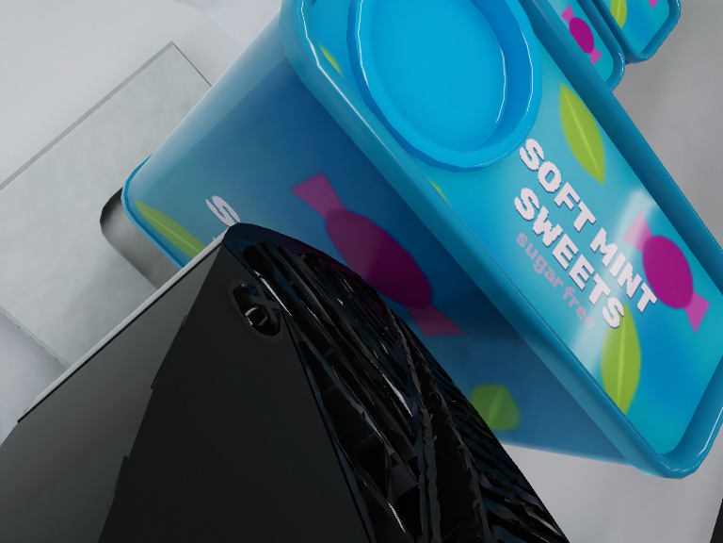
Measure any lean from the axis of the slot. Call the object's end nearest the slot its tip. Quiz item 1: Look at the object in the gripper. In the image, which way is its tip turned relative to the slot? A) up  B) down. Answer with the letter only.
B
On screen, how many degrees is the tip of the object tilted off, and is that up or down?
4°, down
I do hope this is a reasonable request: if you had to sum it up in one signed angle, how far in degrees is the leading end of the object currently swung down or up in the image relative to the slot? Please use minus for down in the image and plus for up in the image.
-4°
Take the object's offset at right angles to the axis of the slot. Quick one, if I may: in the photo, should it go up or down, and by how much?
Down, 1 mm
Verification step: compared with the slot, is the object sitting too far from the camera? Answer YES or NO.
NO
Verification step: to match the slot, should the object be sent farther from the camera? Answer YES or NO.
YES
